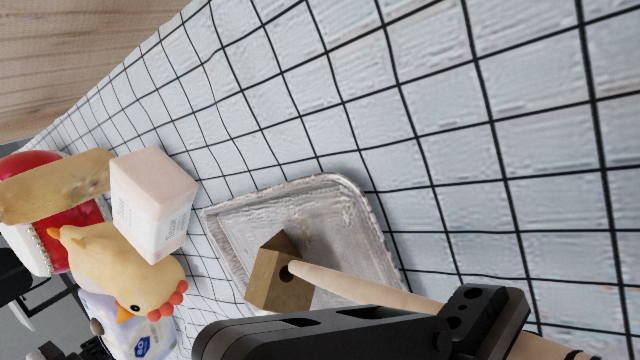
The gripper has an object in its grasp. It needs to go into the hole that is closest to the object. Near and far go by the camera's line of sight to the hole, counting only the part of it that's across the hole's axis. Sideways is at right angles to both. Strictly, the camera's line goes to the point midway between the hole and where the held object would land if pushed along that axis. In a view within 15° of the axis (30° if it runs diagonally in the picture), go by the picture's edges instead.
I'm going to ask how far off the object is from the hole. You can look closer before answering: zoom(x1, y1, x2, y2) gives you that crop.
zoom(250, 210, 350, 310)
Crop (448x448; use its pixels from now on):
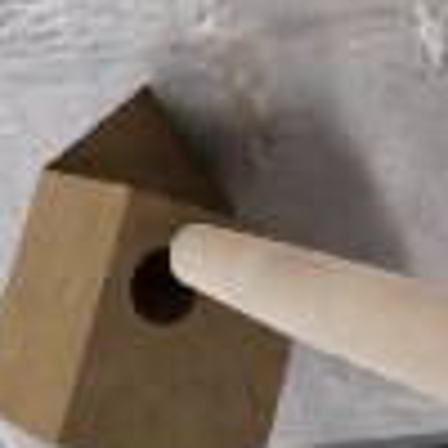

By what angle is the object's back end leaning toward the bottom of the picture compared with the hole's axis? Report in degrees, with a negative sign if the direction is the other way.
2

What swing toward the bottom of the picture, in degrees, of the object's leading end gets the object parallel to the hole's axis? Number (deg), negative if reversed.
2

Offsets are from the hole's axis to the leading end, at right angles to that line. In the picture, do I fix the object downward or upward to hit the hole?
Fix it downward in the picture.

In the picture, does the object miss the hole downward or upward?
It misses upward in the picture.

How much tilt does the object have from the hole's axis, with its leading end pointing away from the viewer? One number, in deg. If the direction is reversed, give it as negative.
6

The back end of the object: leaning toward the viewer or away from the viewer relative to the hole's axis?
toward

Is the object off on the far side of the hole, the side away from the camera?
No
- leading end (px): [196, 253]
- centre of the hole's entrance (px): [165, 285]
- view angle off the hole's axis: 29°
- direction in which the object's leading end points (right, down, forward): [-0.44, 0.09, 0.89]
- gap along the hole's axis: 14.0 mm
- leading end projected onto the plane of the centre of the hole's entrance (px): [162, 244]
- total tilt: 7°
